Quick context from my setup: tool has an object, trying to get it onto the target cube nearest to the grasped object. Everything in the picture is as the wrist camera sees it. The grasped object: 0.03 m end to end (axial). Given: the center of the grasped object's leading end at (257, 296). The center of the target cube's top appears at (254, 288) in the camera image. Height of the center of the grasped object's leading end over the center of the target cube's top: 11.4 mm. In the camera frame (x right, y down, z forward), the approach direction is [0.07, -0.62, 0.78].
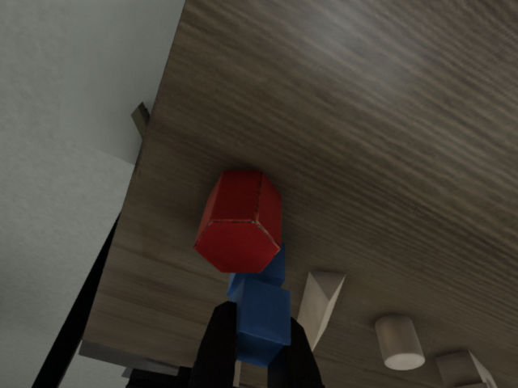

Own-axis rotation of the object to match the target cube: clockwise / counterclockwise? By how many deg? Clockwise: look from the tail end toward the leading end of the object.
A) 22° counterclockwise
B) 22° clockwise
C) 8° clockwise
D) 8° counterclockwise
D
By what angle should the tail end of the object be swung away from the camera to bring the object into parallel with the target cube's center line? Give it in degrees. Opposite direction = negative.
0
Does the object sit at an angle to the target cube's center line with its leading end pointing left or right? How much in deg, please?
0°
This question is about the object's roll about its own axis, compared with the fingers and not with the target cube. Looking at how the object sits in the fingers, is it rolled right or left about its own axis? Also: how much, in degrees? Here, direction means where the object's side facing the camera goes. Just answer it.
right, 8°
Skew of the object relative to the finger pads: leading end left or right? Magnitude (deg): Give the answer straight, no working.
right, 1°
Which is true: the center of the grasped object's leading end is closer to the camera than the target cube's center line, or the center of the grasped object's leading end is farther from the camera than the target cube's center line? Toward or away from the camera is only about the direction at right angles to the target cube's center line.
closer
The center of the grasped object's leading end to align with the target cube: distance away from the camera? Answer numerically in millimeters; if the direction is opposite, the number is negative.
9
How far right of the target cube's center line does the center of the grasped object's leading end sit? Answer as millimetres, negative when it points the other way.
2
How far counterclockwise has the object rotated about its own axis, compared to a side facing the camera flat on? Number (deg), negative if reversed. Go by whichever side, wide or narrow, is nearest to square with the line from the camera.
-22
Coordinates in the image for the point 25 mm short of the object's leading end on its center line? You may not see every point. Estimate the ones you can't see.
(253, 341)
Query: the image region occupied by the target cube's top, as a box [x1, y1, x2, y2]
[226, 268, 285, 305]
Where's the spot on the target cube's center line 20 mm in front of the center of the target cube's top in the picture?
(252, 319)
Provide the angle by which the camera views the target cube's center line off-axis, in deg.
56°
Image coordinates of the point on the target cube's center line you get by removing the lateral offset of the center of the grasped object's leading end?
(253, 305)
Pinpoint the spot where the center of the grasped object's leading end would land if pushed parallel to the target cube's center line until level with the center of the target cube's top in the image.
(259, 279)
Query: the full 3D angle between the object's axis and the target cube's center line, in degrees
0°
